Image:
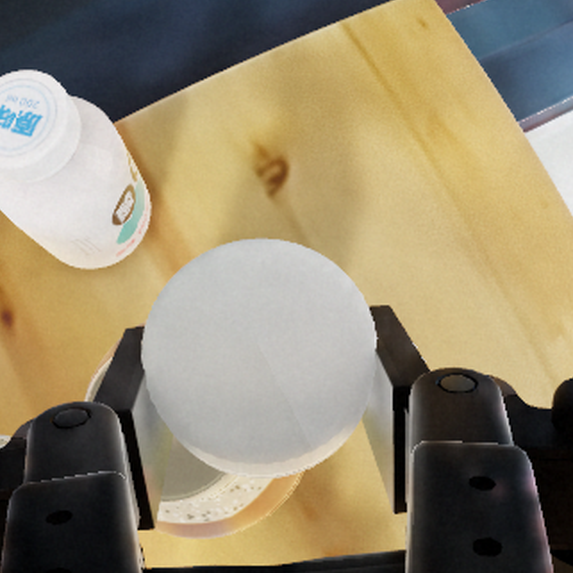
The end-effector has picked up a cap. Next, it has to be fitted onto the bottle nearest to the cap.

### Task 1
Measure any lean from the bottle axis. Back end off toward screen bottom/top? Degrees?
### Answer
Toward screen top, 11°
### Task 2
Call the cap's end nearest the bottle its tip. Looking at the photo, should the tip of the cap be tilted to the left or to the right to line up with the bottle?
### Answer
To the left.
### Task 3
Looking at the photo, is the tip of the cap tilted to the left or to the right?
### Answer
To the right.
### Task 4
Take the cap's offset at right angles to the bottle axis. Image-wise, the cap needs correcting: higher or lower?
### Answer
Lower
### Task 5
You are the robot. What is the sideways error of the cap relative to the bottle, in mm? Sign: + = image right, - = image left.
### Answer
+18.7 mm
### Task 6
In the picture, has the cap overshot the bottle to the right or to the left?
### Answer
It has overshot to the right.
